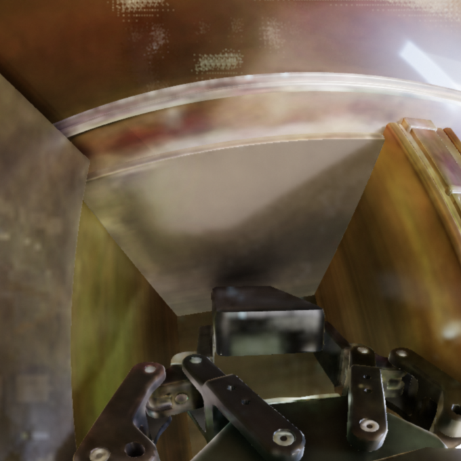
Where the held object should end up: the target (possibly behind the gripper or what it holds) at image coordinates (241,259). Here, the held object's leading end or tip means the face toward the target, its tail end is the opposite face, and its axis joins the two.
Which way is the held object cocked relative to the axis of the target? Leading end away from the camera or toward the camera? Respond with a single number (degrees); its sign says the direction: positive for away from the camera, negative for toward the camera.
-26.9
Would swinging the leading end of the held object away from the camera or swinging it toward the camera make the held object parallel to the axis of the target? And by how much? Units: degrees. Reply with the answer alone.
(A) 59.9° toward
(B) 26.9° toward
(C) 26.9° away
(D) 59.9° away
C
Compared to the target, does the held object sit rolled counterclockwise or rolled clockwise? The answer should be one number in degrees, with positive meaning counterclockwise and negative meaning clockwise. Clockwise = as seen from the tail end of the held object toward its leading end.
-6.8
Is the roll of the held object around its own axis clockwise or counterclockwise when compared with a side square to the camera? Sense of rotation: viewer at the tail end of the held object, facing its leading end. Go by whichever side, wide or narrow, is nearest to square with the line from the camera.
clockwise
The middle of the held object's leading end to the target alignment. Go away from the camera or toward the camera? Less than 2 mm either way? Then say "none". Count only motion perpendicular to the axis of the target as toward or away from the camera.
away
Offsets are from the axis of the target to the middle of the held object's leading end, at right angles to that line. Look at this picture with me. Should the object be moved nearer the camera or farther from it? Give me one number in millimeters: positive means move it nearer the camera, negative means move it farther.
-14 mm
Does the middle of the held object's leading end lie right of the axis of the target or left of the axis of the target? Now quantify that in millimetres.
right, 4 mm
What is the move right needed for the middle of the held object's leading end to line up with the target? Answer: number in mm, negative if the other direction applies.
-4
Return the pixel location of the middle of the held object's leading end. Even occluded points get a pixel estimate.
(253, 293)
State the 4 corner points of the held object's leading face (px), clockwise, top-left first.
(212, 286), (271, 285), (325, 306), (217, 309)
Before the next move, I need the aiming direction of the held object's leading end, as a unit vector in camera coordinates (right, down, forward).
[-0.01, -0.99, -0.16]
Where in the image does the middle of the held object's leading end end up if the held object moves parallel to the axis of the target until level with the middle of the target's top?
(245, 250)
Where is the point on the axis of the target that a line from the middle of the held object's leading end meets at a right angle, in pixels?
(248, 300)
